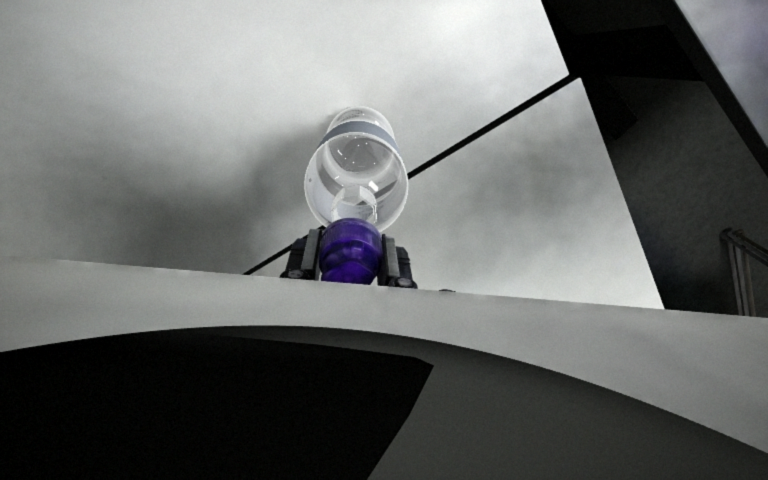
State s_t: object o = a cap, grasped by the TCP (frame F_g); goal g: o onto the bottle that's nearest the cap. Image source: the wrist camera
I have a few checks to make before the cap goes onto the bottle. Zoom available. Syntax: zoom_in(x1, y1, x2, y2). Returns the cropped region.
zoom_in(280, 180, 410, 310)
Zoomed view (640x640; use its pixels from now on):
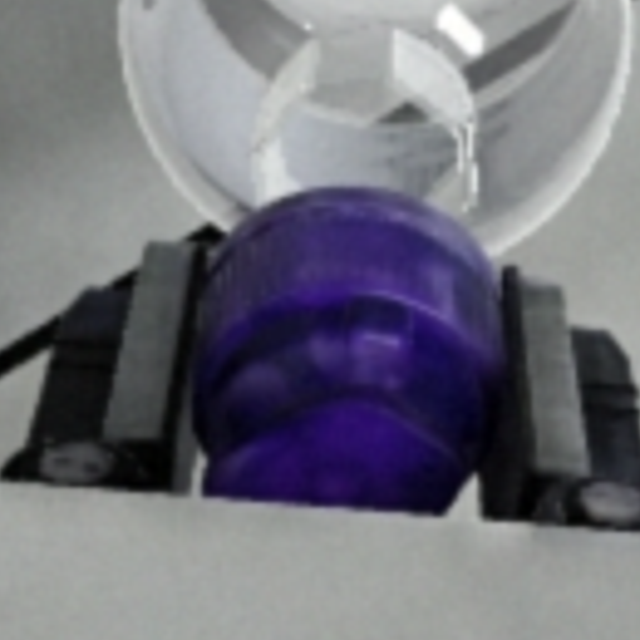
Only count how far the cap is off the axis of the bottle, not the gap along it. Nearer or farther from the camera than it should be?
farther
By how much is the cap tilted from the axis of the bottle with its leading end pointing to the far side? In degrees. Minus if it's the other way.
-12
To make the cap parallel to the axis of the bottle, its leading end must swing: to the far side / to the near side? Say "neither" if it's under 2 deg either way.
Far side
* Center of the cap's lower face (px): (351, 312)
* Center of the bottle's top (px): (362, 183)
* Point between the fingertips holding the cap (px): (349, 336)
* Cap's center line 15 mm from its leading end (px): (346, 405)
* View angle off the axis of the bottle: 22 deg
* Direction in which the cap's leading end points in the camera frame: [-0.03, -0.60, 0.80]
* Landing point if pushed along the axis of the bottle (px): (359, 219)
